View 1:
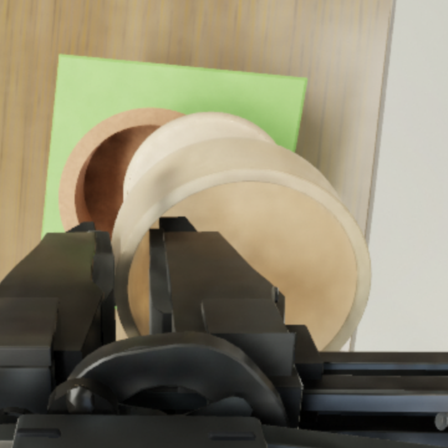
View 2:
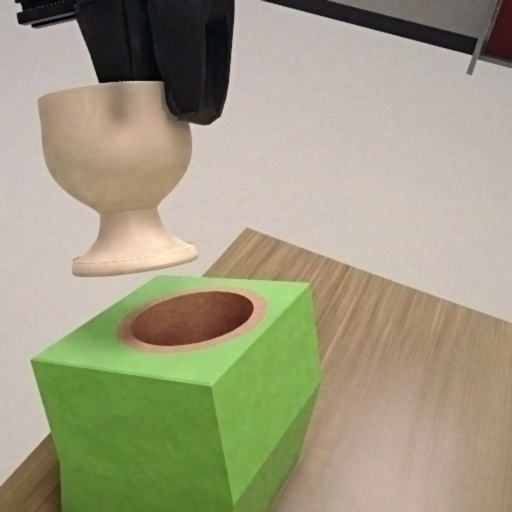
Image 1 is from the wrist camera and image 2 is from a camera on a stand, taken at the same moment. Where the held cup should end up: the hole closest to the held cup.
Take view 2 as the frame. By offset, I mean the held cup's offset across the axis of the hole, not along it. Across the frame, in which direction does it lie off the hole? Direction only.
left
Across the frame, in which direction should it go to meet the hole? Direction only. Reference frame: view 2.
right
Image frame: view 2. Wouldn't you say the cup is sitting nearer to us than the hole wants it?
No
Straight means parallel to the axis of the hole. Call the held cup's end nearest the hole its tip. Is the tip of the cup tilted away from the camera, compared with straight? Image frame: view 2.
No
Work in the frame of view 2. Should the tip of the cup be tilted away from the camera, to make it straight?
Yes
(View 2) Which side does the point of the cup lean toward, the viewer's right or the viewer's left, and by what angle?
The viewer's left, 4°
